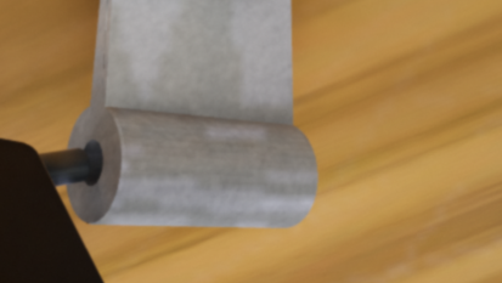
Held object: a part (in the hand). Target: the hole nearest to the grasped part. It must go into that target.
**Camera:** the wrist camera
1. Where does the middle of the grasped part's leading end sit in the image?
[81, 164]
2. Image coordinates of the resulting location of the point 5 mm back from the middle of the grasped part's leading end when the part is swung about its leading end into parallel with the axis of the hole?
[55, 162]
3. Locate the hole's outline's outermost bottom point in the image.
[90, 186]
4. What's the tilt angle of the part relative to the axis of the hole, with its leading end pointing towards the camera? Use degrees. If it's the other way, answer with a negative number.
-7
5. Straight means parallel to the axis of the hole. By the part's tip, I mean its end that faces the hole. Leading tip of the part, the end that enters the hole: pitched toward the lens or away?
Away
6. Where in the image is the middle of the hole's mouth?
[91, 162]
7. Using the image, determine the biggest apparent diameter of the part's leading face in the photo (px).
34
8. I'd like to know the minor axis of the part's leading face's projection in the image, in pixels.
19
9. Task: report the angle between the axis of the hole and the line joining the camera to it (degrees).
61
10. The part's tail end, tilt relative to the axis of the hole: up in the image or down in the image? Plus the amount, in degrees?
10° down
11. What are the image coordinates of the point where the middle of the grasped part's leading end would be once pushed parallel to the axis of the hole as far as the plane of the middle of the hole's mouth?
[91, 164]
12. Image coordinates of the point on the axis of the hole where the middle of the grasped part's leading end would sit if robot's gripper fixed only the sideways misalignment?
[81, 162]
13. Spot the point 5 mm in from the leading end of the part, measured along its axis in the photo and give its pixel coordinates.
[57, 168]
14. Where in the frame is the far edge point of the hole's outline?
[80, 162]
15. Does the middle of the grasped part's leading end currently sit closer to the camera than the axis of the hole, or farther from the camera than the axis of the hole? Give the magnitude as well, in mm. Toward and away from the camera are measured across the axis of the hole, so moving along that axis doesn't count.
0.1 mm closer
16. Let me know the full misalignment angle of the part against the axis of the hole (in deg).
12
